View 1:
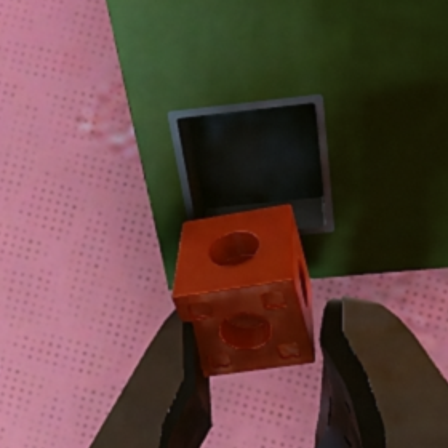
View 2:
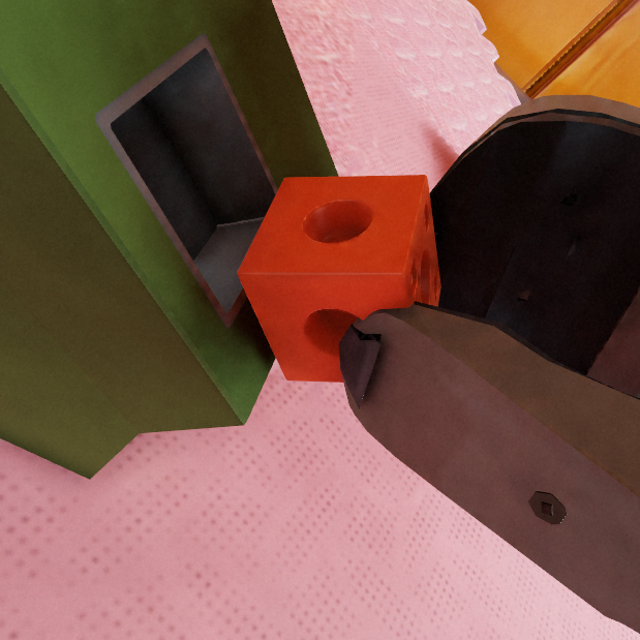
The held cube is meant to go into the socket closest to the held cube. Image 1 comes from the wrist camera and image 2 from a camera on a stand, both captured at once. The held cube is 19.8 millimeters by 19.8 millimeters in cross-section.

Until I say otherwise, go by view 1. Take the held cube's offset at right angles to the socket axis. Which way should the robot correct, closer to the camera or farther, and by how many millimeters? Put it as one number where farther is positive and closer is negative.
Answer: -15 mm
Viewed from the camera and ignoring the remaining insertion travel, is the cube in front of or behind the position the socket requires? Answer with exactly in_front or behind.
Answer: behind
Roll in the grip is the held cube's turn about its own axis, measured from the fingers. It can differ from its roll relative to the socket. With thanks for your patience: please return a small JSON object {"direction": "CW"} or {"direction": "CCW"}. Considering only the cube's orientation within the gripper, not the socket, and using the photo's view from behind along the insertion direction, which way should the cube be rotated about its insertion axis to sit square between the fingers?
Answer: {"direction": "CW"}
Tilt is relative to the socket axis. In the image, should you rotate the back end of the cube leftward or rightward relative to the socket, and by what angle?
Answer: Leftward, 2°
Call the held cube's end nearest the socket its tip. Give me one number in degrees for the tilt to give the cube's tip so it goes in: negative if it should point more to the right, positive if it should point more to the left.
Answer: -2°
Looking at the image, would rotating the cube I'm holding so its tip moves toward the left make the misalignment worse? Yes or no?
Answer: Yes
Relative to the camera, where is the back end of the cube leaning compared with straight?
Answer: Away from the camera
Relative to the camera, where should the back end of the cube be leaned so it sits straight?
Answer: Toward the camera
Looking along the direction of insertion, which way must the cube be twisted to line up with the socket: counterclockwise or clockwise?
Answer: clockwise
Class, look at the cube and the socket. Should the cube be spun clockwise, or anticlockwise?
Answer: clockwise
